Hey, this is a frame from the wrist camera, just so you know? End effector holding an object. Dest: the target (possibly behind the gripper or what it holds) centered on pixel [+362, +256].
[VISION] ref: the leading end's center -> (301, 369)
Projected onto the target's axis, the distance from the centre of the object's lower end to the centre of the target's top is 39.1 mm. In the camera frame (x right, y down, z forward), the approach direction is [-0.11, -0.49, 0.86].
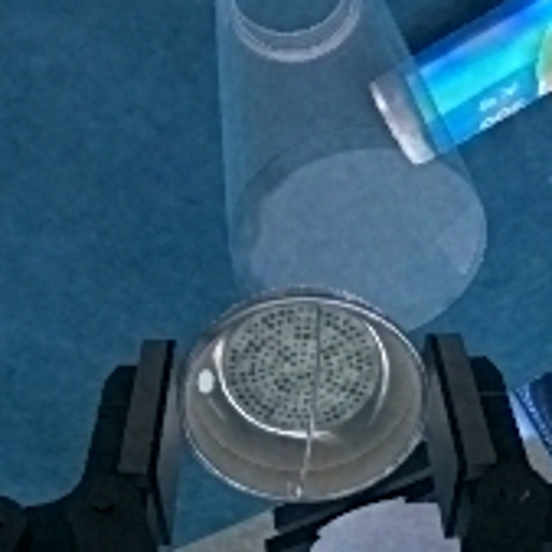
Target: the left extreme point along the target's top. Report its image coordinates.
(233, 282)

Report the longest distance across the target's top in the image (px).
259 px

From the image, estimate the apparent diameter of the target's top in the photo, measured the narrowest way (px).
192 px

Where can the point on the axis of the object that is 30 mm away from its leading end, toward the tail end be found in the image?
(306, 453)

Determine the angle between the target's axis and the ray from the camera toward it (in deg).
42°

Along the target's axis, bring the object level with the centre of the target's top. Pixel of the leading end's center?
(283, 253)

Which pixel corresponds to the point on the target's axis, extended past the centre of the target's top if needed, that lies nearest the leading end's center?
(391, 370)

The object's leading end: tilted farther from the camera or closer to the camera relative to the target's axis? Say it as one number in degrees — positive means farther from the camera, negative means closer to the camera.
17

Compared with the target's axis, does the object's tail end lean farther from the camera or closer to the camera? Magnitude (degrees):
Closer, 17°

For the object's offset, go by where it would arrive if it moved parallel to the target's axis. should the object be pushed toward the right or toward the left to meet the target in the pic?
toward the right

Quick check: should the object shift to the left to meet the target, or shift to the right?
It should shift to the right.

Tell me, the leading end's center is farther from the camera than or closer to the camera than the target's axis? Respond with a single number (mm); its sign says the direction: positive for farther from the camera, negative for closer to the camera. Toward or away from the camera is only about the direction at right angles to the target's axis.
-6

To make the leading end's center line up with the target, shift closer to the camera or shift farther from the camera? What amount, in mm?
Farther, 6 mm

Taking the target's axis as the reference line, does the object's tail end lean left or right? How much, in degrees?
Left, 1°

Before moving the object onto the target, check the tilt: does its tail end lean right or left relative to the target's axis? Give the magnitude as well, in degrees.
Left, 1°
